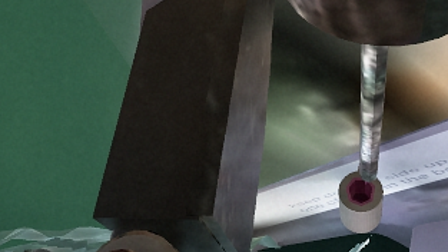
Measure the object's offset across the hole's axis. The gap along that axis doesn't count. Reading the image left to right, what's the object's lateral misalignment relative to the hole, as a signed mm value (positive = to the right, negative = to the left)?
+2.7 mm
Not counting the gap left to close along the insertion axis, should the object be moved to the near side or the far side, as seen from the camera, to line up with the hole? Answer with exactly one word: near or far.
near
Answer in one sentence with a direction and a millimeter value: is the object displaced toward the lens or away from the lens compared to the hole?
It is displaced 1.6 mm away from the lens.
